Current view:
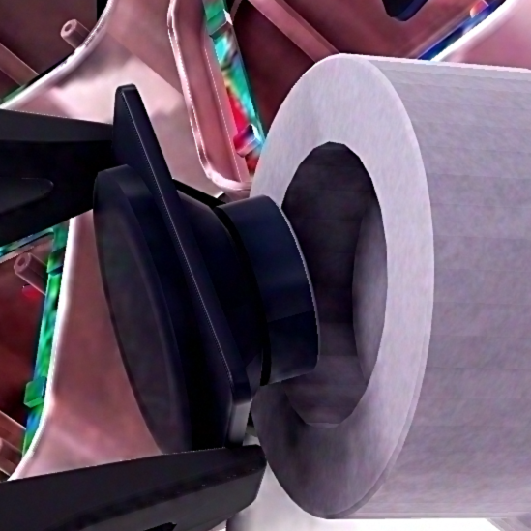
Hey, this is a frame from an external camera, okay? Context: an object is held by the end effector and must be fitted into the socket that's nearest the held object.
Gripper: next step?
Swing the object's rear end 17° up in the image and 9° closer to the camera, pivoting on its leading end. Then push it straight in.
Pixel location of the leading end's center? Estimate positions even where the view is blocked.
(289, 282)
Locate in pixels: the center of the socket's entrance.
(324, 285)
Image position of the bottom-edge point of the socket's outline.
(319, 429)
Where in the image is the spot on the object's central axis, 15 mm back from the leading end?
(195, 308)
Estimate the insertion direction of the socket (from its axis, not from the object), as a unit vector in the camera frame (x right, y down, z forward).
[0.92, 0.05, 0.40]
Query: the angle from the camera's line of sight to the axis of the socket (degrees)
66
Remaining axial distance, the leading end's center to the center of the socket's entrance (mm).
6 mm
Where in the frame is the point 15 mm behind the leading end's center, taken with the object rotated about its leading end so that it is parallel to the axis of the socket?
(196, 279)
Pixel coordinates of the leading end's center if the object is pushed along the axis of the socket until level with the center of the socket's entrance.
(323, 284)
